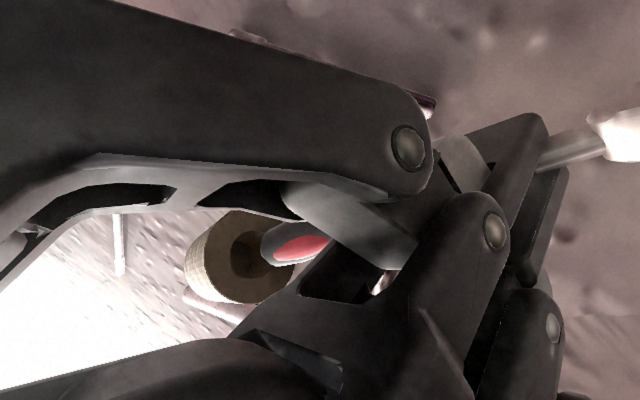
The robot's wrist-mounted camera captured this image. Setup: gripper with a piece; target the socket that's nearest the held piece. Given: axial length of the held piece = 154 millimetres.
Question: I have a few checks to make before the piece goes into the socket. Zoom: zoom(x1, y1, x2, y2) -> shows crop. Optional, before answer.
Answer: zoom(200, 180, 330, 310)
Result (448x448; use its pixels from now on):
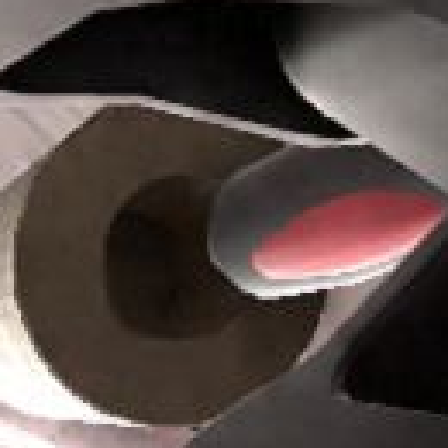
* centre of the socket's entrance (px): (185, 255)
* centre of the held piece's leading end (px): (236, 241)
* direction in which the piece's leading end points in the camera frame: [-0.67, 0.30, 0.68]
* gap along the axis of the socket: 3 mm
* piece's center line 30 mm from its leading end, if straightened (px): (335, 211)
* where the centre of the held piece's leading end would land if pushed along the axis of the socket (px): (227, 244)

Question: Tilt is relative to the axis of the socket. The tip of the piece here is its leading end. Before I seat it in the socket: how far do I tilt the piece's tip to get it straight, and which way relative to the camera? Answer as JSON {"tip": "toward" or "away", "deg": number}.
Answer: {"tip": "away", "deg": 13}

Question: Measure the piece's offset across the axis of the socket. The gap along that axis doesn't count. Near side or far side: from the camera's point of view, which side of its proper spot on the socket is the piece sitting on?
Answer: Far side

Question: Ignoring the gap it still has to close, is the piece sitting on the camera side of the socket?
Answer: No

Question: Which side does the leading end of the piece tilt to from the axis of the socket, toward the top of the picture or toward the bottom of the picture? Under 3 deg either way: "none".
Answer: none
